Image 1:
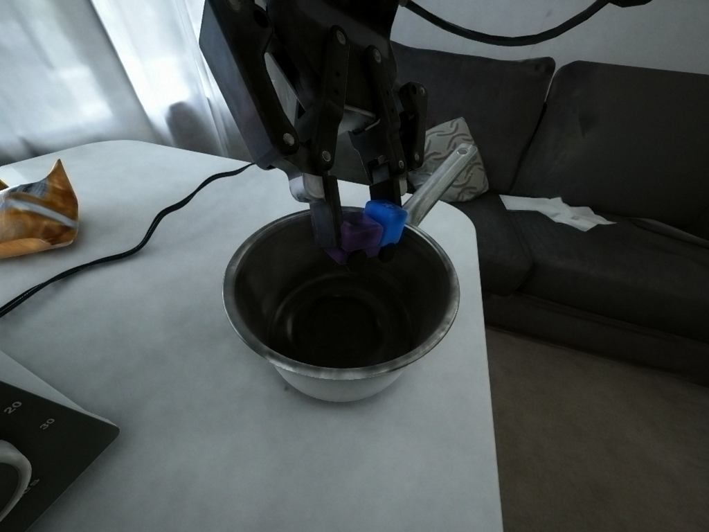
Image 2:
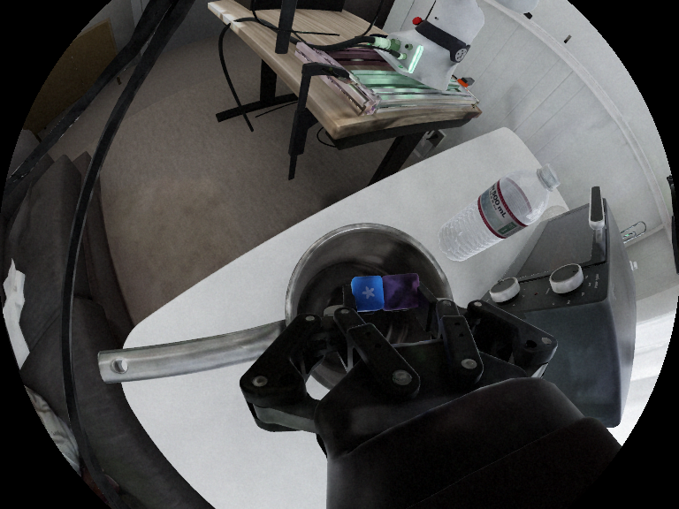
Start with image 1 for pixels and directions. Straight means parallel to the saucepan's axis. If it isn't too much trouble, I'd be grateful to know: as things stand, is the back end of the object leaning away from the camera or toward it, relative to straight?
Away

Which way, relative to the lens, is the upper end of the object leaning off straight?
Away from the lens

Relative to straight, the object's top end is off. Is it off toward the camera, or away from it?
away

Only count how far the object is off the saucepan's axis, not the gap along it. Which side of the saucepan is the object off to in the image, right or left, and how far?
Right, 9.9 mm

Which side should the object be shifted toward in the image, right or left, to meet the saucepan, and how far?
Left, 9.9 mm

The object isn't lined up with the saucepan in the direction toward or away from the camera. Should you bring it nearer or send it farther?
Farther

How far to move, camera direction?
3.1 mm away from the camera.

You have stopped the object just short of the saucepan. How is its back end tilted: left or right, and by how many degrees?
Right, 9°

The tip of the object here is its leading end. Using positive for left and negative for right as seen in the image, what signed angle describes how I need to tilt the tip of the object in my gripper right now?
-9°
